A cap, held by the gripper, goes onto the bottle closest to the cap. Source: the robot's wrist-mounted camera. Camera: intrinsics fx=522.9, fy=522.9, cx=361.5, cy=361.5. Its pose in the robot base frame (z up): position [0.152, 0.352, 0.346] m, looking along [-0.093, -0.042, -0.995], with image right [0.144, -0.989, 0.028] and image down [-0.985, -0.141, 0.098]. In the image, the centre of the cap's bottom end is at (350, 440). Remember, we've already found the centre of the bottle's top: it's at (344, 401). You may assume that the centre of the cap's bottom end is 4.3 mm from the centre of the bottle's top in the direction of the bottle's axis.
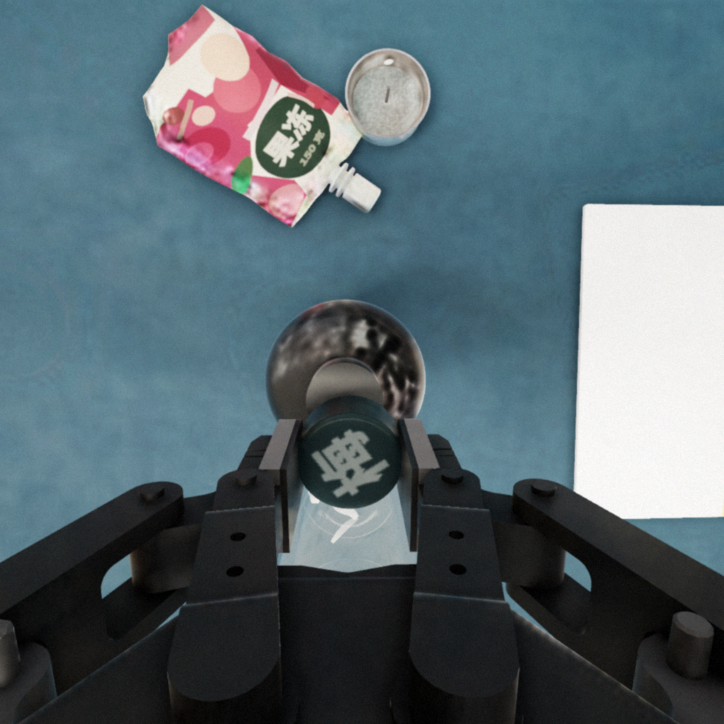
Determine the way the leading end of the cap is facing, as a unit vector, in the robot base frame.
[0.20, 0.02, -0.98]
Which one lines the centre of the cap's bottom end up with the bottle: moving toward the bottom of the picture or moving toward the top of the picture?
up
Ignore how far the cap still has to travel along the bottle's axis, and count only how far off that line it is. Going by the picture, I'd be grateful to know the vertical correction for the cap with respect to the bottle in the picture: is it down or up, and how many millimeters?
Up, 11 mm
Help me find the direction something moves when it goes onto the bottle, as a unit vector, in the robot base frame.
[0.00, 0.00, -1.00]
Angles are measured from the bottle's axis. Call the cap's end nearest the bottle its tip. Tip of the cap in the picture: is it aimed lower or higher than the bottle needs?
higher
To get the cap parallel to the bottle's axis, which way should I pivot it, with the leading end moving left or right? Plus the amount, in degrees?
left, 1°
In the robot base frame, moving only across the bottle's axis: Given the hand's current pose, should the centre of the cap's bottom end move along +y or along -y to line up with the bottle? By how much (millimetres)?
+y, 3 mm
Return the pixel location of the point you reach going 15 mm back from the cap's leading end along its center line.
(349, 464)
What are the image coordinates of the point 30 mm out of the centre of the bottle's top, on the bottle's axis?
(344, 421)
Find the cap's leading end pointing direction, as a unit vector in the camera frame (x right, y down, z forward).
[-0.01, -0.29, 0.96]
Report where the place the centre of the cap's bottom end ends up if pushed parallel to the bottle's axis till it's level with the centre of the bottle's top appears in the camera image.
(350, 437)
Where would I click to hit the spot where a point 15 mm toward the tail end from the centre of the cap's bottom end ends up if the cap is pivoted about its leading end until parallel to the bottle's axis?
(350, 454)
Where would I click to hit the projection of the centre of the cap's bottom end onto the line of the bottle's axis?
(344, 403)
